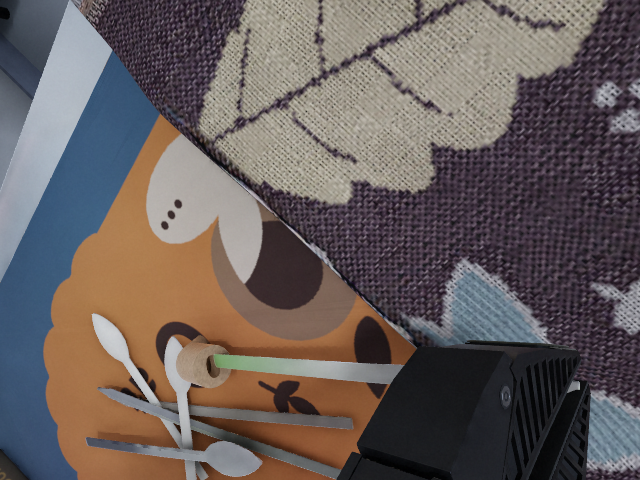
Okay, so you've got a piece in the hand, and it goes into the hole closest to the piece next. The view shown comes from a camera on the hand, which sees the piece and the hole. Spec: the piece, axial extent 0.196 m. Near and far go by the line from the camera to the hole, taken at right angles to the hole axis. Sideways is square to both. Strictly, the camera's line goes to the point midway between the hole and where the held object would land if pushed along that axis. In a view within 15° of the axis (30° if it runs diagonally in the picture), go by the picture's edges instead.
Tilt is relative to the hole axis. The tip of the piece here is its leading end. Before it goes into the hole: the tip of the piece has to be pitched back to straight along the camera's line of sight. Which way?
Away from the lens
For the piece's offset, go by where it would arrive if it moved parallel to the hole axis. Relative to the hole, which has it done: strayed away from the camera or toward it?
toward
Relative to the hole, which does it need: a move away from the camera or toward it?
away
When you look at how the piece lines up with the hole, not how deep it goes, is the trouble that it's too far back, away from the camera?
No
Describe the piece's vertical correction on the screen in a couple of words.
Move it down
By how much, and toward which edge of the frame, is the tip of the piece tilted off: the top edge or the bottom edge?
4.1° toward the bottom edge
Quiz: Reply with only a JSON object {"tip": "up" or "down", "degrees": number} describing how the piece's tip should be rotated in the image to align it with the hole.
{"tip": "up", "degrees": 4.1}
